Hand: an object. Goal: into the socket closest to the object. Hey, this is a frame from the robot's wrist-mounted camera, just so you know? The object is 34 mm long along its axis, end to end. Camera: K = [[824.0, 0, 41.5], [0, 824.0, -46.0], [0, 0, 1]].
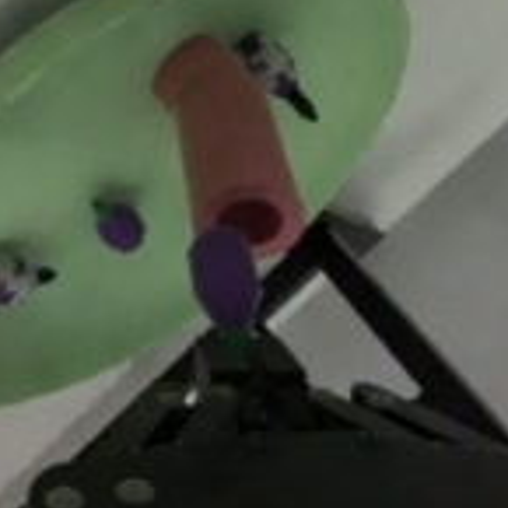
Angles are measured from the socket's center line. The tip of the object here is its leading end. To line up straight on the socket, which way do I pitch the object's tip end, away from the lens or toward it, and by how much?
Away from the lens, 7.4°

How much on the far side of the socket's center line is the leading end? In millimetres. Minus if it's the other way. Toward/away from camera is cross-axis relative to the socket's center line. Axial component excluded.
-9
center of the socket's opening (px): (249, 223)
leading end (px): (216, 239)
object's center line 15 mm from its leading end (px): (228, 297)
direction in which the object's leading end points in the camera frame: [-0.01, -0.60, 0.80]
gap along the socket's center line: 11 mm
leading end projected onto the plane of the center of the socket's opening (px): (209, 203)
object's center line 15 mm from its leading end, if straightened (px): (227, 292)
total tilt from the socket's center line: 7.4°
